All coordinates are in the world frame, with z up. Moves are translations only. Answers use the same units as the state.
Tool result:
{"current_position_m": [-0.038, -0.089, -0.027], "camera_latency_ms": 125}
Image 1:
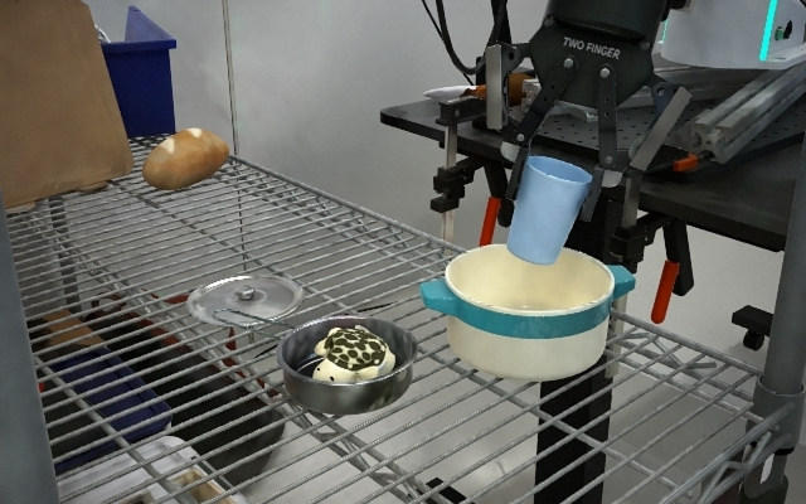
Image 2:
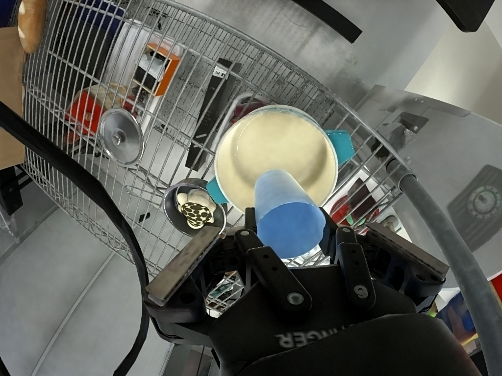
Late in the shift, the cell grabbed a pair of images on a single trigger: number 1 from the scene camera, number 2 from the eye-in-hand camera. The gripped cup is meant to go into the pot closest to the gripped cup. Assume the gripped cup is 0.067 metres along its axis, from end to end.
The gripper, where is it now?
[-0.038, -0.089, -0.027]
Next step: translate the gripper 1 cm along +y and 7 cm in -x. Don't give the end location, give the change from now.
[-0.070, 0.010, 0.000]
